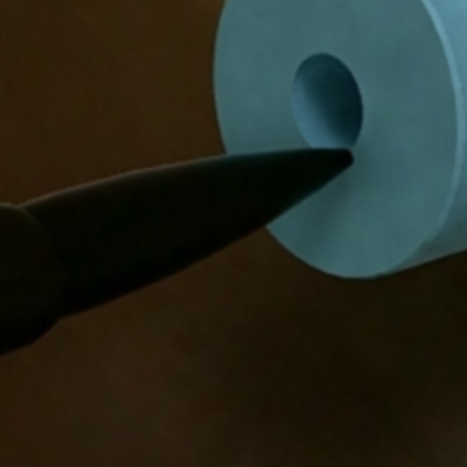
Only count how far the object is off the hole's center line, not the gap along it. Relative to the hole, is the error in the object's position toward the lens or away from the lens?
Toward the lens
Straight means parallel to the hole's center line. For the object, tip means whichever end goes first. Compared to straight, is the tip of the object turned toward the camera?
No
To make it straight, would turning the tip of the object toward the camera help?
Yes
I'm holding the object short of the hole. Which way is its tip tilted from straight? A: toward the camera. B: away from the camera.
B
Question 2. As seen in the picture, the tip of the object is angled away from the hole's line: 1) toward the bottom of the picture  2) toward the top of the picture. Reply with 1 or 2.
2
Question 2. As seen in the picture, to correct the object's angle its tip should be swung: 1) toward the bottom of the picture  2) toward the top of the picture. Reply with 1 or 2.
1
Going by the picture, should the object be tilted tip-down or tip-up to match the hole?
tip-down
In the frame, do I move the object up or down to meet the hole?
up
